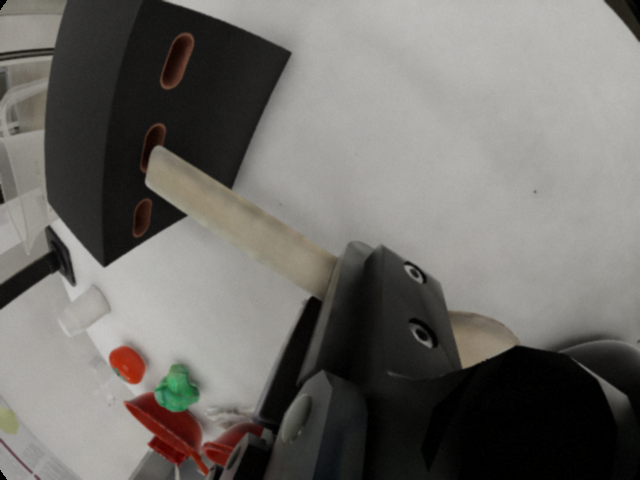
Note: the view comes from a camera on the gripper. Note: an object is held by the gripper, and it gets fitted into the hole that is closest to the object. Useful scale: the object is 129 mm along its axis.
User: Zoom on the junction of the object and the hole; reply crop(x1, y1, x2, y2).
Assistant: crop(40, 60, 310, 330)
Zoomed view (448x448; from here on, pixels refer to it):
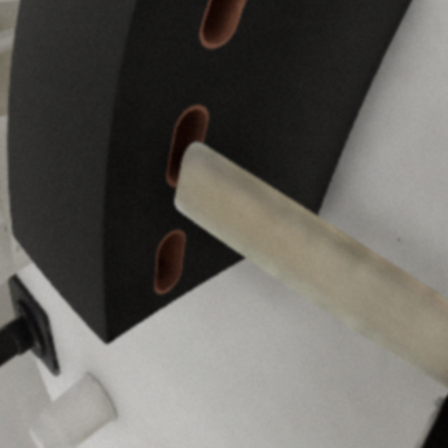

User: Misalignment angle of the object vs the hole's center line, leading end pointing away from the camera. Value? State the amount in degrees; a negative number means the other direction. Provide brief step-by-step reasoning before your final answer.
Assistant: Leading end at (185, 174)
30 mm back along its center line: (324, 267)
If it were straight, that would be at (320, 267)
The difference has a component of 3.4 px away from the camera
At about 2.05 px/mm, that's 3.4 / 2.05 = 1.7 mm
Its back end leans asin(1.7 / 30) = 3° that way, so its leading end points toward the camera
Final answer: -3

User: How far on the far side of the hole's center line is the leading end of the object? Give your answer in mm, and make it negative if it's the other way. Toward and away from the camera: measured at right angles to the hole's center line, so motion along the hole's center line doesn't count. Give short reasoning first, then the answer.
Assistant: Leading end at (185, 174), hole at (187, 147)
Gap along the axis ≈ 8.2 mm
Pushed straight in, it lands at (157, 154)
Its miss has a component of 20.2 px toward the camera
Scale that way ≈ 3.41 px/mm
Offset = 20.2 / 3.41 = 5.9 mm
Final answer: -5.9

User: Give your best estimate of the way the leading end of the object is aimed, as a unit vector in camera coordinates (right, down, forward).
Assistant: [-0.85, -0.53, -0.05]

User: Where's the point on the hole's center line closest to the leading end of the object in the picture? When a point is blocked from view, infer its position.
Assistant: (214, 165)

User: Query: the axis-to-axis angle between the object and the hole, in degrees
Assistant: 3°
